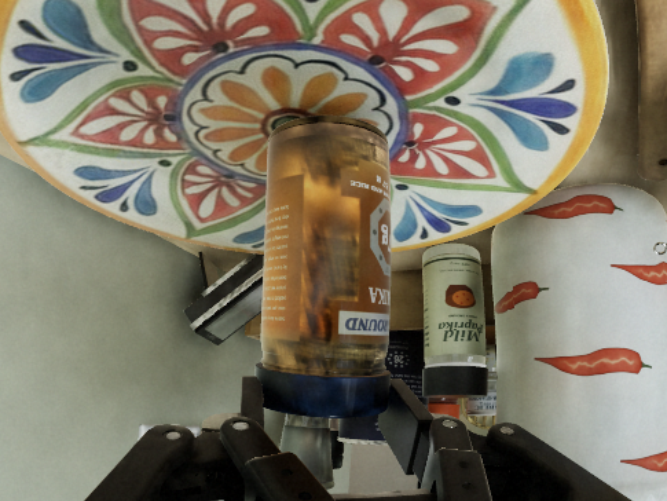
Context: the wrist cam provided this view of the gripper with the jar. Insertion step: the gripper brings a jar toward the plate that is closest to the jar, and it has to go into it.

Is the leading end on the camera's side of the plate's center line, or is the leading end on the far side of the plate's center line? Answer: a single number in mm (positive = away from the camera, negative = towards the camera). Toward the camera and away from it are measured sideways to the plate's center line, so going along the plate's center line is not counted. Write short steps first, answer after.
Leading end at (328, 140), plate at (292, 139)
Gap along the axis ≈ 5.9 mm
Pushed straight in, it lands at (328, 129)
Its miss has a component of 11.5 px towards the camera
Scale that way ≈ 1.38 px/mm
Offset = 11.5 / 1.38 = 8.3 mm
So: -8.3

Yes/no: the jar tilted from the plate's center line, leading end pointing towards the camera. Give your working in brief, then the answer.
If it were straight, the jar would be seen about 53° from end-on
It's seen about 66° from end-on
Its back end leans 66 - 53 = 13° away from the camera, so its leading end points towards the camera
So: yes
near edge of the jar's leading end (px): (331, 113)
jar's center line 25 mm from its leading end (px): (328, 197)
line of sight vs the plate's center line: 53 degrees
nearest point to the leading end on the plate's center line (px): (291, 150)
